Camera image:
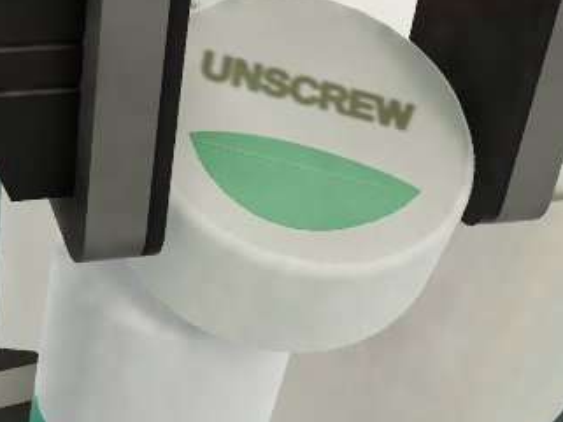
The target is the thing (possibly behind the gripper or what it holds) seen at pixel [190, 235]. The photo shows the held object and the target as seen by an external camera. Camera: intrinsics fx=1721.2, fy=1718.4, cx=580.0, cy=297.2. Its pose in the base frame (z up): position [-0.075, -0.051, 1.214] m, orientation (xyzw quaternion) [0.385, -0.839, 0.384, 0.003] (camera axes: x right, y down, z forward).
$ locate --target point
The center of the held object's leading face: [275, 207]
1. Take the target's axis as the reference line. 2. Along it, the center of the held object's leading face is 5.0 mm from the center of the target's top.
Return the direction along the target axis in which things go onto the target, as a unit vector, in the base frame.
[0.00, 0.00, -1.00]

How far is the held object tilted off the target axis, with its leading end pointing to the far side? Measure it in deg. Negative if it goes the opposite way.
9

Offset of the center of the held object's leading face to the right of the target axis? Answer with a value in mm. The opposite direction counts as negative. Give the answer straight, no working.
7

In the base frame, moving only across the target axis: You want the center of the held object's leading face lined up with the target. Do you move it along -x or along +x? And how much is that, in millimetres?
+x, 5 mm

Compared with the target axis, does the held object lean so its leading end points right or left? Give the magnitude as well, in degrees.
left, 5°

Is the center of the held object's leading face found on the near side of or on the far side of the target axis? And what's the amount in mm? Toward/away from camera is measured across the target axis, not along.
far side, 1 mm

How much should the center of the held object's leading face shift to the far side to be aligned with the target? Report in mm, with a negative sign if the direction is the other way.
-1

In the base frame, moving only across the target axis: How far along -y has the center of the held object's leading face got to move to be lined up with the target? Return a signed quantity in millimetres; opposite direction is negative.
-6

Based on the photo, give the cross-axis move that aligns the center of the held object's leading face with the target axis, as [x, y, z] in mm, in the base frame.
[4.6, 5.7, 0.0]
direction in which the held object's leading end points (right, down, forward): [-0.37, 0.50, 0.78]
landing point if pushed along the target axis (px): [266, 243]
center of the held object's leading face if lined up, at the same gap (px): [197, 199]
